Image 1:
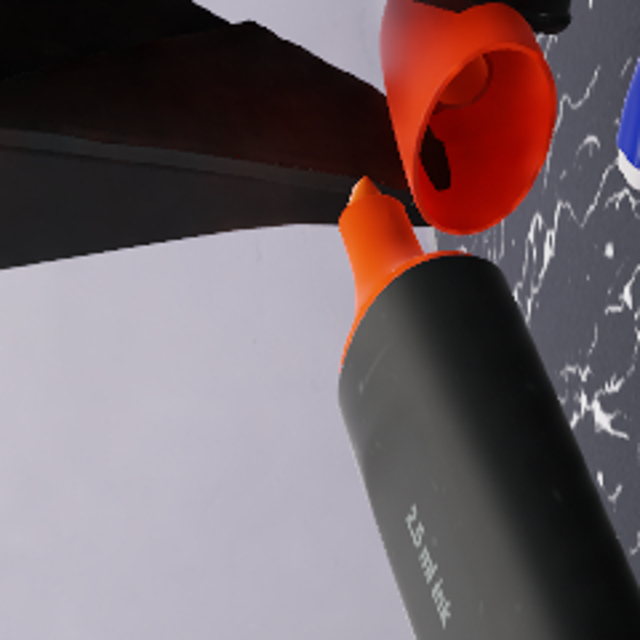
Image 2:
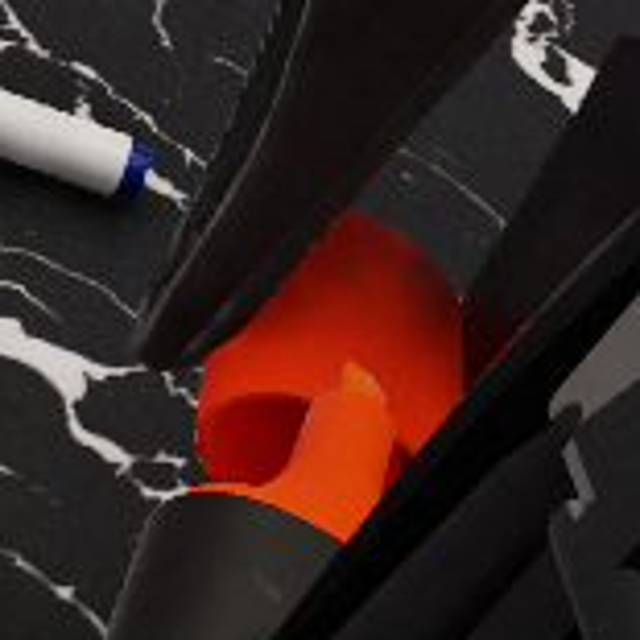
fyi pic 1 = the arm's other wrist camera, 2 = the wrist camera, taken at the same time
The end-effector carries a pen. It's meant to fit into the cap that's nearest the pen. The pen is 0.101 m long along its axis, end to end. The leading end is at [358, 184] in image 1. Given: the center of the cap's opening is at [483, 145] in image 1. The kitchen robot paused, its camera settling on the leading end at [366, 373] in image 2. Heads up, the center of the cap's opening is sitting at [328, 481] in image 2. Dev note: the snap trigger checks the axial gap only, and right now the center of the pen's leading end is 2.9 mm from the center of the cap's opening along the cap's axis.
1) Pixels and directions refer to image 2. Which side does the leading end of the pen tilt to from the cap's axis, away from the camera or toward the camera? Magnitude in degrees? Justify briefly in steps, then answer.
Leading end at [366, 373]
20 mm back along its center line: [316, 534]
If it were straight, that would be at [353, 528]
The difference has a component of 11.5 px away from the camera
At about 9.04 px/mm, that's 11.5 / 9.04 = 1.3 mm
Its tail end leans asin(1.3 / 20) = 4° that way, so its leading end points toward the camera
So: Toward, 4°
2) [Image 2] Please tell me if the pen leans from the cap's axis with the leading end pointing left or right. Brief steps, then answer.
Leading end at [366, 373]
20 mm back along its center line: [316, 534]
If it were straight, that would be at [353, 528]
The difference has a component of 36.0 px left
At about 12.28 px/mm, that's 36.0 / 12.28 = 2.9 mm
Its tail end leans asin(2.9 / 20) = 8° that way, so its leading end points right
So: Right
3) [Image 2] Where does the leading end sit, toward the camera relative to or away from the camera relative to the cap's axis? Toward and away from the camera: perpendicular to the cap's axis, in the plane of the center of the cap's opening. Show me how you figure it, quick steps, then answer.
Image 2: leading end at [366, 373], cap at [328, 481]
Image 1: leading end at [358, 184], cap at [483, 145]
Let g be the gap along the axis, d the offset away from image 2's camera, and s the offset to the right in image 2
s ≈ 2.5 mm
In image 2 it looks -9.7 mm out along the axis: 0.67 g + 0.75 d - 0.01 s = -9.7
In image 1 it looks -15.3 mm across the axis (right is positive): 1.0 d + 0.08 s = -15.3
Solving: g = 2.9 mm, d = -15.5 mm
So: Toward
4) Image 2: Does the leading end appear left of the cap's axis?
No
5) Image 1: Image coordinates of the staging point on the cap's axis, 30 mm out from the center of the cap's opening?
[545, 300]
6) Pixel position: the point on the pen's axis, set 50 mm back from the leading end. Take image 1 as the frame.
[487, 529]
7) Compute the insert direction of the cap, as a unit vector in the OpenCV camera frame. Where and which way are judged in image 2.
[0.13, -0.57, 0.81]
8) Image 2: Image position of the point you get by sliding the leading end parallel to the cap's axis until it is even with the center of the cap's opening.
[368, 352]
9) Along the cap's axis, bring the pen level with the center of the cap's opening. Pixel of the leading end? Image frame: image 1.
[354, 170]
